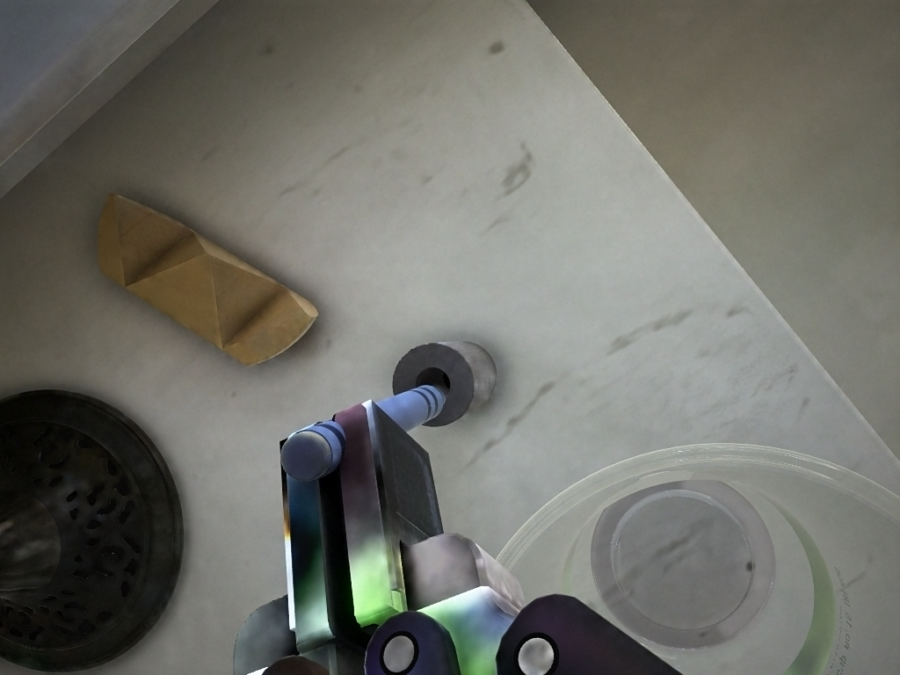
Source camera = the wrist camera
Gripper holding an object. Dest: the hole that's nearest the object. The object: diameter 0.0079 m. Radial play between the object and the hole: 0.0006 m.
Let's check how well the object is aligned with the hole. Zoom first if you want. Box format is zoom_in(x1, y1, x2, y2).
zoom_in(380, 340, 490, 450)
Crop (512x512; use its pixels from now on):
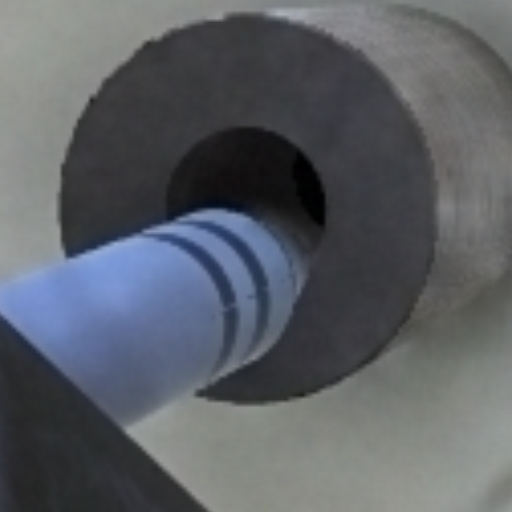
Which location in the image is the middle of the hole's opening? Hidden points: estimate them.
x=245, y=209
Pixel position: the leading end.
x=279, y=261
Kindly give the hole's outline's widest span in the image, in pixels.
165 px
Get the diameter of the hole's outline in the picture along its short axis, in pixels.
159 px
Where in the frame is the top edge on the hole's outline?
x=245, y=126
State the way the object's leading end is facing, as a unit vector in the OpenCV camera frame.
[0.24, -0.04, 0.97]
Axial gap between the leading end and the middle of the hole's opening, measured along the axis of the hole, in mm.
Hard to tell when looking along the axis: roughly 0 to 17 mm. A side view would help.
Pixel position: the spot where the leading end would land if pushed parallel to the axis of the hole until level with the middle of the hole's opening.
x=303, y=251
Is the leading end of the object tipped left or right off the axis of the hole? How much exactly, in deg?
right, 4°
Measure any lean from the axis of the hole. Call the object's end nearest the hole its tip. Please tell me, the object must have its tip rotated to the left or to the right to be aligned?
To the left.
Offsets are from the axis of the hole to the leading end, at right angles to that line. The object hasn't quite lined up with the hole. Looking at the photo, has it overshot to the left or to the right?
It has overshot to the right.
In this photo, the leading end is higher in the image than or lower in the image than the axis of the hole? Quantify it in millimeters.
lower, 2.3 mm
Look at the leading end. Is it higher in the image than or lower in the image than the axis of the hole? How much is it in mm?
lower, 2.3 mm
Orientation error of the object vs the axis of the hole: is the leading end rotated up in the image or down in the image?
up
